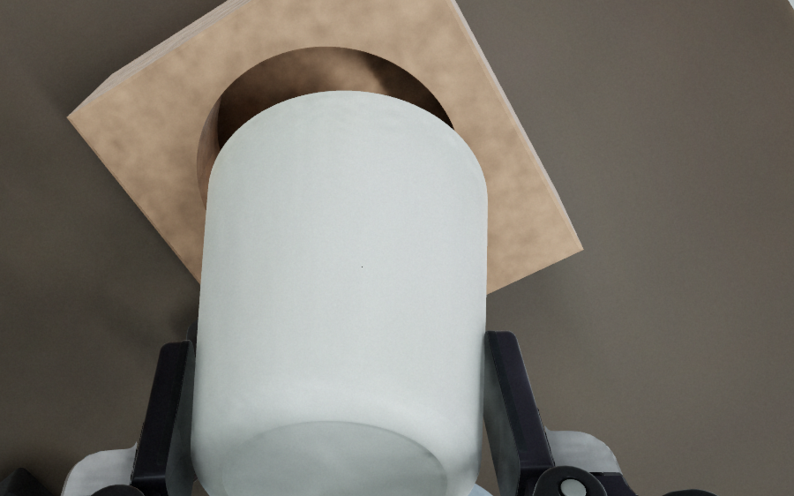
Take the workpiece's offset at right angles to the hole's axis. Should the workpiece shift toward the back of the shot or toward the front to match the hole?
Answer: Toward the back

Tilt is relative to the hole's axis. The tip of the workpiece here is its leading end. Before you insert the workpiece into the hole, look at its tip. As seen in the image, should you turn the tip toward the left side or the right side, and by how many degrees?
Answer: The right side, 2.1 degrees

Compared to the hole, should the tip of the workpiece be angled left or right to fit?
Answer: Right.

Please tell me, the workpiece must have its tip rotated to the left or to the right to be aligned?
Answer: To the right.

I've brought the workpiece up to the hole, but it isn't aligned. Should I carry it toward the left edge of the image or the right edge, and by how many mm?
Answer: The left edge, 6.3 mm

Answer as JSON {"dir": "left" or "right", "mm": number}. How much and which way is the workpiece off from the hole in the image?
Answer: {"dir": "right", "mm": 6.3}

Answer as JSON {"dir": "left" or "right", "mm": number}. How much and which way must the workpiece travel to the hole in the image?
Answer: {"dir": "left", "mm": 6.3}

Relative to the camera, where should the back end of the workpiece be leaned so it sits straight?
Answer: Toward the camera

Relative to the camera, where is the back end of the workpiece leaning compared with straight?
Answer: Away from the camera
